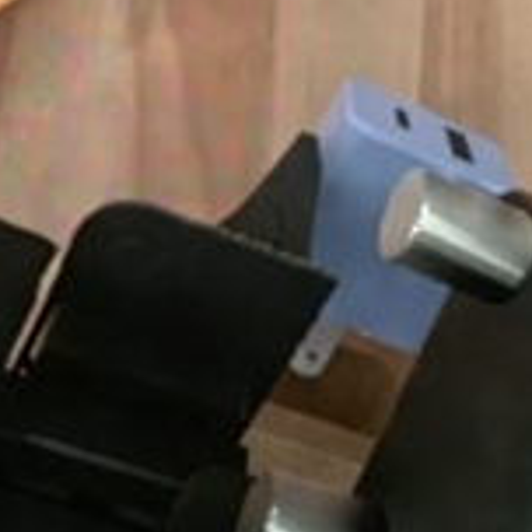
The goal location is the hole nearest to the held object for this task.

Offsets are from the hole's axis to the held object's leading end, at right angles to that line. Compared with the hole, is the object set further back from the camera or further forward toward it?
Further forward

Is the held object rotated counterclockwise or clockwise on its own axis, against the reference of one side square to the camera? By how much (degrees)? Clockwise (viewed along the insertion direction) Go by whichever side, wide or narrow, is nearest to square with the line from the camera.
Counterclockwise, 20°

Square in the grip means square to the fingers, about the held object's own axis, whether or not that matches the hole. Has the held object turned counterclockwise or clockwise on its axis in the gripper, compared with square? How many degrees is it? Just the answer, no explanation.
Clockwise, 1°

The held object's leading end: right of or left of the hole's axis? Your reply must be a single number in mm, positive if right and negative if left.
-6

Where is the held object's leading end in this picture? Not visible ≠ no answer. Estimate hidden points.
[302, 348]

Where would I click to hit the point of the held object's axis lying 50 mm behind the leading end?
[417, 159]

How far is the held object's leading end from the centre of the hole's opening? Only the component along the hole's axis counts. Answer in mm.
5 mm

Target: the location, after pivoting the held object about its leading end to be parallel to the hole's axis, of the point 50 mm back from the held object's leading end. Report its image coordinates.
[417, 157]

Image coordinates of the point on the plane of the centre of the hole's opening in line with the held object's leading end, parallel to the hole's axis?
[291, 366]

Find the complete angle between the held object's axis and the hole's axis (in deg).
1°
